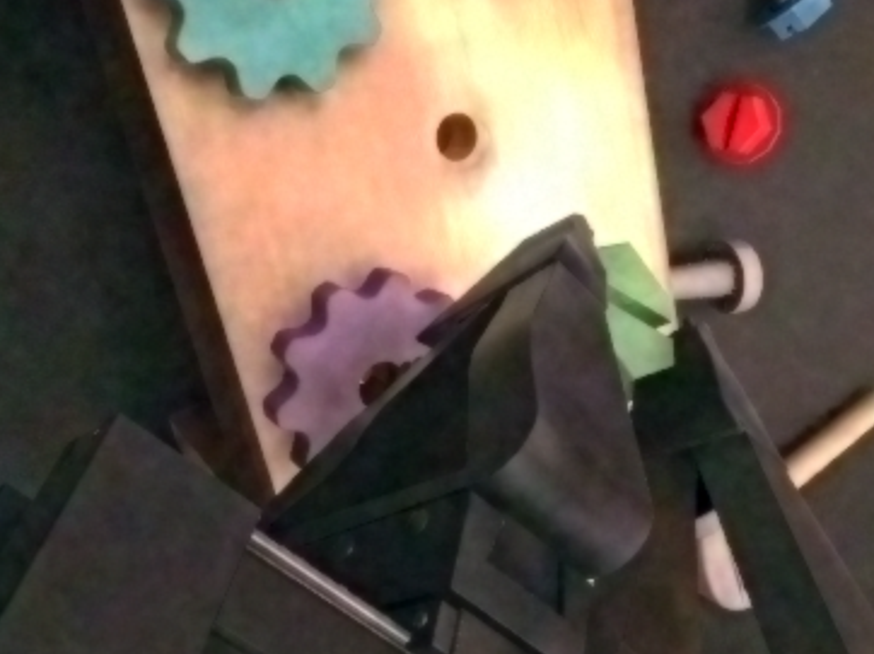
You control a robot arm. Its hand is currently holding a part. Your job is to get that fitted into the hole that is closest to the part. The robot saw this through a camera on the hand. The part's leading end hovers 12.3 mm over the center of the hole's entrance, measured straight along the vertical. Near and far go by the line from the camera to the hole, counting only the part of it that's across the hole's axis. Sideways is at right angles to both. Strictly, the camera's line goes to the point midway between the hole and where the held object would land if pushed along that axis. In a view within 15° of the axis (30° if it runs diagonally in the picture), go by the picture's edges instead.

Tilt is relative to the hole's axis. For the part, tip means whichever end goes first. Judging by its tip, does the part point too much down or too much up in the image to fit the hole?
down
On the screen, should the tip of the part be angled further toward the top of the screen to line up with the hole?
Yes
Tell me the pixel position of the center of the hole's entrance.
(382, 386)
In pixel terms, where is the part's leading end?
(410, 385)
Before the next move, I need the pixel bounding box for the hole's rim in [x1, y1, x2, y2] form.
[359, 362, 405, 411]
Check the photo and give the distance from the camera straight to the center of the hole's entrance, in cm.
22.0 cm
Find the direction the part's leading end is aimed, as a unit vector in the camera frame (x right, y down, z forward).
[-0.65, 0.31, 0.70]
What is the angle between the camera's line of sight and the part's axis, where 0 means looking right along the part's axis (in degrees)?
45.6°
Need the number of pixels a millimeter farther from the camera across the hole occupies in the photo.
3.6
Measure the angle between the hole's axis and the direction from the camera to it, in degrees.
32.5°
